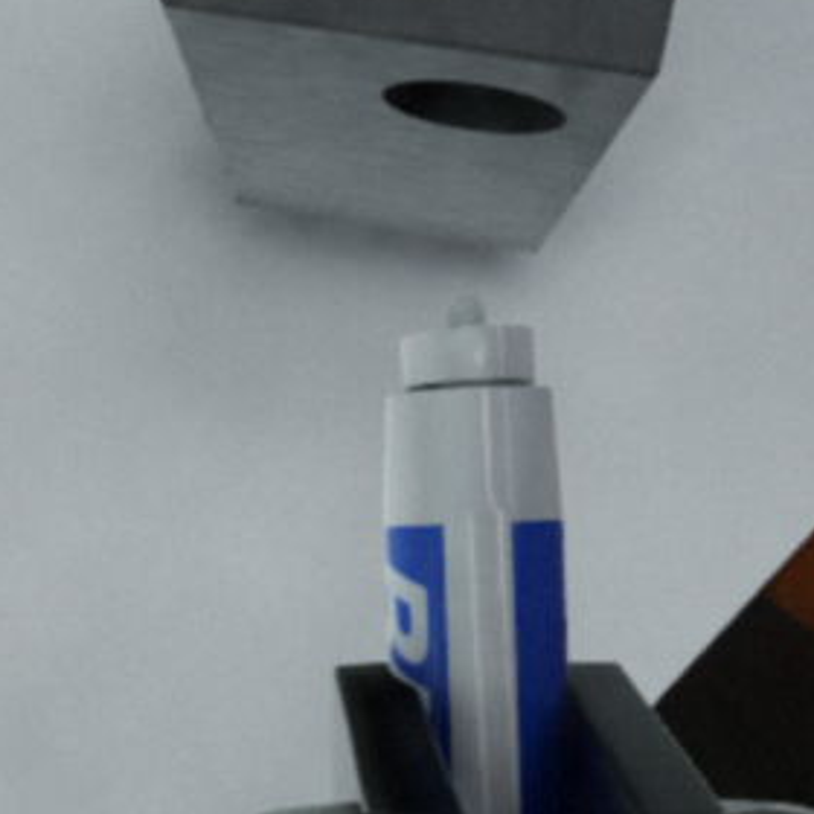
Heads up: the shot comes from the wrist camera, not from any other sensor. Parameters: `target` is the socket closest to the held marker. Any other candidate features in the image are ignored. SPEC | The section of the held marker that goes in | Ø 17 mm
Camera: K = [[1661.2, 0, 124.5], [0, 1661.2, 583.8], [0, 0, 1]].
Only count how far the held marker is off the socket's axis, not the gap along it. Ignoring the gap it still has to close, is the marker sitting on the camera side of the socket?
Yes

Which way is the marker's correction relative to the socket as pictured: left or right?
Left

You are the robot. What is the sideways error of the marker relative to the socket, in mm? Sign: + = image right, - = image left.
+3 mm
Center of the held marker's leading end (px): (465, 295)
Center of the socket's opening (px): (473, 108)
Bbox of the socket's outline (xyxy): [381, 80, 566, 133]
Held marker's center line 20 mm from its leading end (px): (472, 502)
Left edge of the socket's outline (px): (381, 95)
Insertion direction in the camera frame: [0.18, -0.98, -0.06]
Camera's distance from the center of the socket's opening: 17.7 cm
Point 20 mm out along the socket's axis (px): (434, 305)
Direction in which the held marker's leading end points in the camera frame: [-0.04, -1.00, -0.02]
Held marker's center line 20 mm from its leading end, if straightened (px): (425, 499)
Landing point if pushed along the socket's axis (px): (505, 93)
